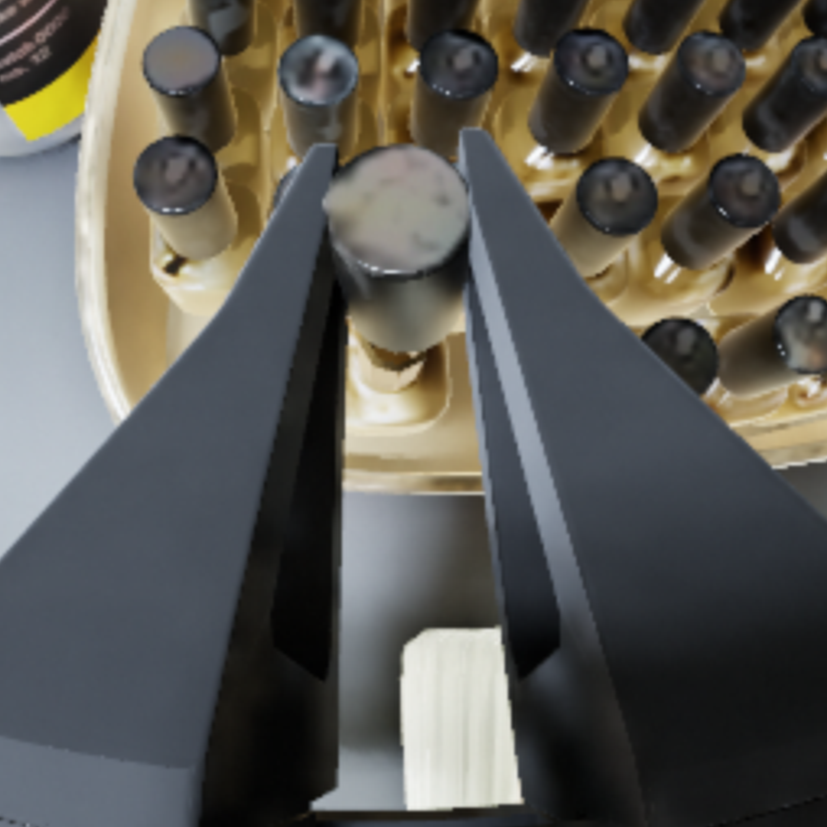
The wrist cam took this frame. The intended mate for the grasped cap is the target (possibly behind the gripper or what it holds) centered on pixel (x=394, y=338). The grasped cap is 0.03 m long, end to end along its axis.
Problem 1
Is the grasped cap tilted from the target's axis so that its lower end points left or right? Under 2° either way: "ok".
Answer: Right
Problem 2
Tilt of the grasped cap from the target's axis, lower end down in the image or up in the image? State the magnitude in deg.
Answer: Down, 5.2°
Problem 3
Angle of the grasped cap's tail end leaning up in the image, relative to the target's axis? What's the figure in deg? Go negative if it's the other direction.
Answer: 5.2
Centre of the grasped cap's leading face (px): (404, 298)
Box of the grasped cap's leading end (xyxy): [345, 245, 463, 354]
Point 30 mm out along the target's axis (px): (405, 298)
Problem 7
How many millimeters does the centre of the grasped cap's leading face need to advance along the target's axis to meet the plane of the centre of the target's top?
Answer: Unclear when looking along the axis: probably 22 to 37 mm. A side view would settle it.
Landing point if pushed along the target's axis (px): (394, 338)
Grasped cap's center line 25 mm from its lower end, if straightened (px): (418, 244)
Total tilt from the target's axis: 6.9°
